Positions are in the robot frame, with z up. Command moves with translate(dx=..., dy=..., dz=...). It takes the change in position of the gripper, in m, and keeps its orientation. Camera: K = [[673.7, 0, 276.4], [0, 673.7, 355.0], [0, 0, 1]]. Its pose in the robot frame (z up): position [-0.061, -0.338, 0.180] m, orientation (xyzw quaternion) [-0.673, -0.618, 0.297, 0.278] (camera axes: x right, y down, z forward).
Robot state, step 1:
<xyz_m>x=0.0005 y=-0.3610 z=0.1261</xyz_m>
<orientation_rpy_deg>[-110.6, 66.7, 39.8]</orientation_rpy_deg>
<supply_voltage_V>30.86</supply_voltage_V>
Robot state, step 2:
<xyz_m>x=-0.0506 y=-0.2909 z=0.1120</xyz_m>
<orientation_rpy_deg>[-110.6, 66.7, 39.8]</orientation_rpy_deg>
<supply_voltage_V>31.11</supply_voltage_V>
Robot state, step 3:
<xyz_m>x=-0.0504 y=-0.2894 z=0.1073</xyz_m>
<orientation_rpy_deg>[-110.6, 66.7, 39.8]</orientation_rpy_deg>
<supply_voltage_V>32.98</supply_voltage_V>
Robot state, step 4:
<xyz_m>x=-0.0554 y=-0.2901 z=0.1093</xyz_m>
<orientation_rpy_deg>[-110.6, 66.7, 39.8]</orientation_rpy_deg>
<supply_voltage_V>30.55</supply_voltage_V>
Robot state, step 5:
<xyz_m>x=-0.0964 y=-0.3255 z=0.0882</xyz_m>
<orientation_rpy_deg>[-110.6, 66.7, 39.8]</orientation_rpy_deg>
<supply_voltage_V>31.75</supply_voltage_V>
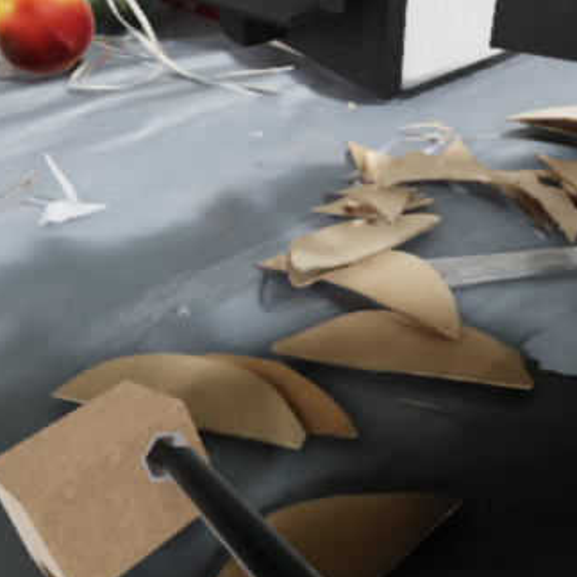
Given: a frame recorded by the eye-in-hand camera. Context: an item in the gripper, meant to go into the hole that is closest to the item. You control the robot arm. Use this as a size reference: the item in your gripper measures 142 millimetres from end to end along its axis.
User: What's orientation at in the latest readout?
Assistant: [-110.6, 66.7, 39.8]
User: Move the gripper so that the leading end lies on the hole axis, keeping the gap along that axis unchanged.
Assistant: translate(dx=-0.0001, dy=0.0027, dz=-0.0040)
